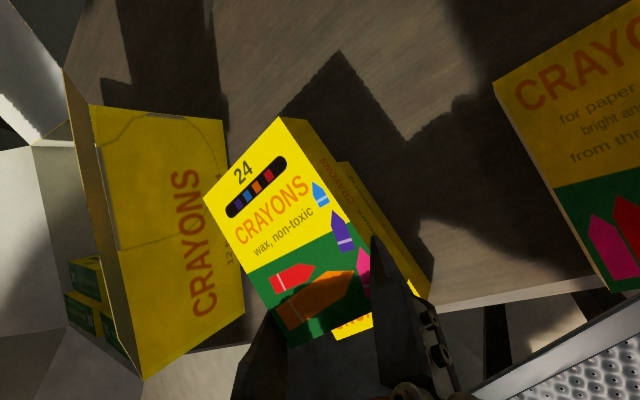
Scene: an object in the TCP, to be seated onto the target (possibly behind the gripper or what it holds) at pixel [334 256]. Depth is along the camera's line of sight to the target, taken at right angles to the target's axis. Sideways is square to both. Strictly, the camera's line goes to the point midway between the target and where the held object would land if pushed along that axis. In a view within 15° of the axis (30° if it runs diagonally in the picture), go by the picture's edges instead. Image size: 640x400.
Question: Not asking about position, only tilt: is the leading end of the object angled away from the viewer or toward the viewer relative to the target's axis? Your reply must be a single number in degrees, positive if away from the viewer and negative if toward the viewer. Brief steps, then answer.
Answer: Leading end at (311, 224)
20 mm back along its center line: (292, 232)
If it were straight, that would be at (289, 232)
The difference has a component of 2.7 px toward the viewer
At about 1.5 px/mm, that's 2.7 / 1.5 = 1.8 mm
Its tail end leans asin(1.8 / 20) = 5° that way, so its leading end points away from the viewer
=> 5
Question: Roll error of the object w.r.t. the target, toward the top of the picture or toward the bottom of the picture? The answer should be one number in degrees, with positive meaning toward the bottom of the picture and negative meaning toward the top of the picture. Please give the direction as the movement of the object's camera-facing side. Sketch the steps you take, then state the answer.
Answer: Across its leading end, its midline runs from (268, 158) to (358, 297)
Matched to the target, that would run from (268, 157) to (357, 297)
So it's rolled about 1° toward the top of the picture
=> -1
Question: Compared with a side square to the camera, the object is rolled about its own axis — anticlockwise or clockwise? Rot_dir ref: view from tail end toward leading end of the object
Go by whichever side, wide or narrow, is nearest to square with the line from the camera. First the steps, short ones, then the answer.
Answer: Across its leading end, its midline runs from (268, 158) to (358, 297)
Square to the camera, that would run from (278, 149) to (344, 302)
So it's rolled about 11° anticlockwise
=> Anticlockwise
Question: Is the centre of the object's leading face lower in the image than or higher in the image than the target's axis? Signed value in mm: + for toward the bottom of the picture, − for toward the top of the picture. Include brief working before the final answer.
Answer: Leading end at (311, 224), target at (334, 256)
Gap along the axis ≈ 17.0 mm
Pushed straight on, it lands at (325, 218)
Its miss has a component of 37.5 px toward the top of the picture
Scale that way ≈ 1.6 px/mm
Offset = 37.5 / 1.6 = 23.4 mm
=> -23.4
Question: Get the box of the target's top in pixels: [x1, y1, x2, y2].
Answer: [266, 162, 427, 341]
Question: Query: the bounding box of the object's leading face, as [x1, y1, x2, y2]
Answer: [236, 119, 411, 319]
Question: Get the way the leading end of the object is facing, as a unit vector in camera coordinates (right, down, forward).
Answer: [0.45, -0.13, 0.89]
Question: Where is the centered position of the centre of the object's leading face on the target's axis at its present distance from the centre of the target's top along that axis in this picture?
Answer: (320, 265)
